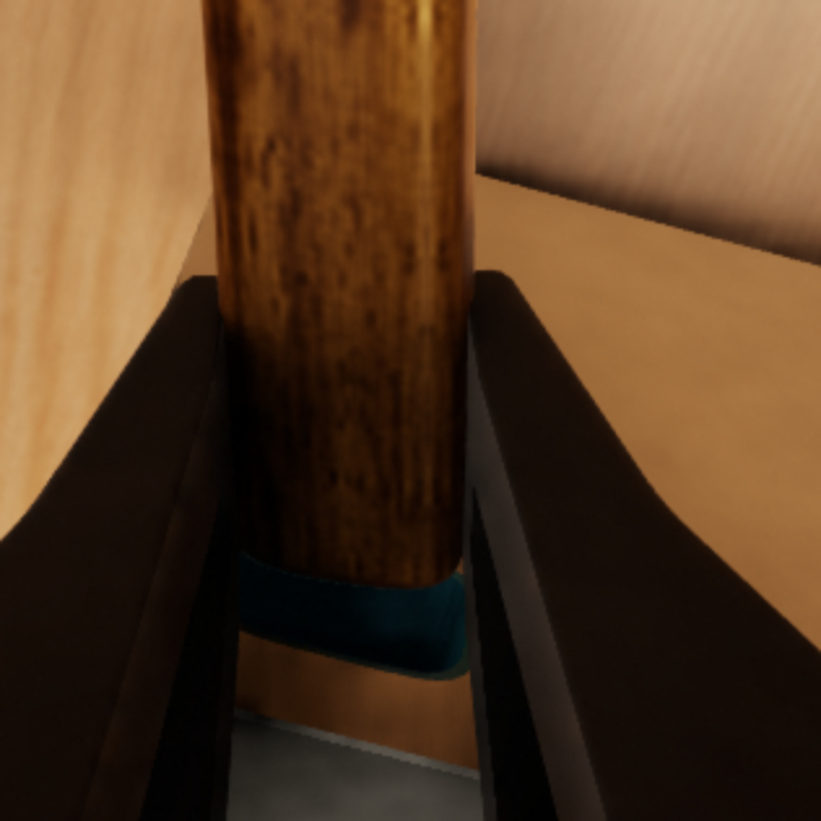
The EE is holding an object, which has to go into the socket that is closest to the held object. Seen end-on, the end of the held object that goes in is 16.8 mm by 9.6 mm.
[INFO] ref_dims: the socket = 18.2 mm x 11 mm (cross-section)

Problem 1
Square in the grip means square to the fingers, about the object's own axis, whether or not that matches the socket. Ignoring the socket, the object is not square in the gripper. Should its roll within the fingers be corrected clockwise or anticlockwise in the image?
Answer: Anticlockwise

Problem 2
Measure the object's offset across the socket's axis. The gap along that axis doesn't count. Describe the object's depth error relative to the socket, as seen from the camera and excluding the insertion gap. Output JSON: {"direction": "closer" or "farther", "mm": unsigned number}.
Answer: {"direction": "farther", "mm": 1.7}

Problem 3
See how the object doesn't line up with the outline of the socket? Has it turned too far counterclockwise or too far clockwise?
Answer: clockwise

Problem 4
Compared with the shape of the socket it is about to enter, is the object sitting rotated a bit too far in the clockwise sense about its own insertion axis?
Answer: Yes

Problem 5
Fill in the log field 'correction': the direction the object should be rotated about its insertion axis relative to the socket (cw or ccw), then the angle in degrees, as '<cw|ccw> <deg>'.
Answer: ccw 3

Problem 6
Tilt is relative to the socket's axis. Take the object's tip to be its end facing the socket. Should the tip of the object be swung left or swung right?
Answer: It should be swung left.

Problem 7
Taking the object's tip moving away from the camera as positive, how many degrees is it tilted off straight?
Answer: 3°

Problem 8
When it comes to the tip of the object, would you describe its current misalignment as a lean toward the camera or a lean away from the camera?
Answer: Away

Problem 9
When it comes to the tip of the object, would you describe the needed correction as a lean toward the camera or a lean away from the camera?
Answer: Toward
